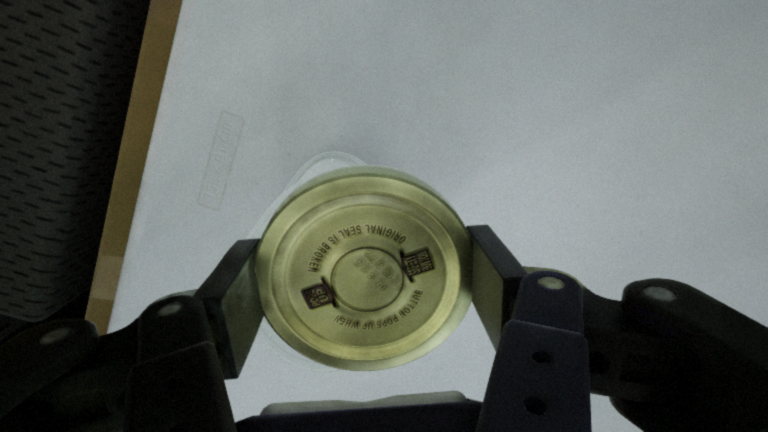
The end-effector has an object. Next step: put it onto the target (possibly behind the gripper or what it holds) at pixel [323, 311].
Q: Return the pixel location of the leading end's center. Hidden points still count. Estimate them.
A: [366, 265]
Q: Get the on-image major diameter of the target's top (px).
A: 144 px
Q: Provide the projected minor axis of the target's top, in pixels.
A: 127 px
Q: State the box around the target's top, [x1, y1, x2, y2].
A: [251, 245, 393, 372]
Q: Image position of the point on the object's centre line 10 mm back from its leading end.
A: [367, 281]
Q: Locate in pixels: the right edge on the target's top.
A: [394, 316]
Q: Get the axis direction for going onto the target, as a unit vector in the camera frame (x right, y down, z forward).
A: [-0.06, -0.28, 0.96]
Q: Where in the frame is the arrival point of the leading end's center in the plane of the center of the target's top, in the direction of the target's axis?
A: [365, 238]
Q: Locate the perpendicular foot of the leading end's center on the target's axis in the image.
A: [316, 351]
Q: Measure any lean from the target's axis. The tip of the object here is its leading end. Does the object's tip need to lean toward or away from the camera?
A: It needs to lean away from the camera.
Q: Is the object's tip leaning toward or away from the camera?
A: It's leaning toward the camera.
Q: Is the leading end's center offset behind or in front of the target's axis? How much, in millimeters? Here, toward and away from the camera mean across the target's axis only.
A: in front, 32.3 mm
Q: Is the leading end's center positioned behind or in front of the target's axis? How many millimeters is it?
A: in front, 32.3 mm
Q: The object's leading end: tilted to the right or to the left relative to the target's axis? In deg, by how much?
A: 0°
